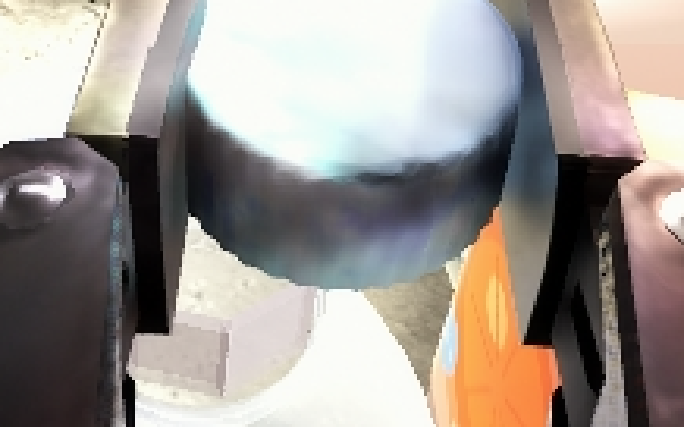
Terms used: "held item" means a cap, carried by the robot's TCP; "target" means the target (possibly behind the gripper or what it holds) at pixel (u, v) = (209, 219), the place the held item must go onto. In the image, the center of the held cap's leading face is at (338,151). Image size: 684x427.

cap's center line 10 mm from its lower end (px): (345,76)
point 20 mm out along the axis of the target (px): (218,80)
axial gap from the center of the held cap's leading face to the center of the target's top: 12.8 mm
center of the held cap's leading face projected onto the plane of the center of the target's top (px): (324,235)
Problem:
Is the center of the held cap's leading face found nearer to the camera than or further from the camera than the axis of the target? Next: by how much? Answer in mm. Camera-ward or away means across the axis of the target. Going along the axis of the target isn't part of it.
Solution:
nearer, 0.4 mm
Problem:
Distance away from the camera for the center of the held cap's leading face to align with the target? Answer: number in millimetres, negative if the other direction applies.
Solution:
0.4
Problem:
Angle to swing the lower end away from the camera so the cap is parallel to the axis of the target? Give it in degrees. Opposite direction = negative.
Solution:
0
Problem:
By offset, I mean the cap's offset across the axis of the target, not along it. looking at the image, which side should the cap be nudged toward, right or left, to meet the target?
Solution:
left
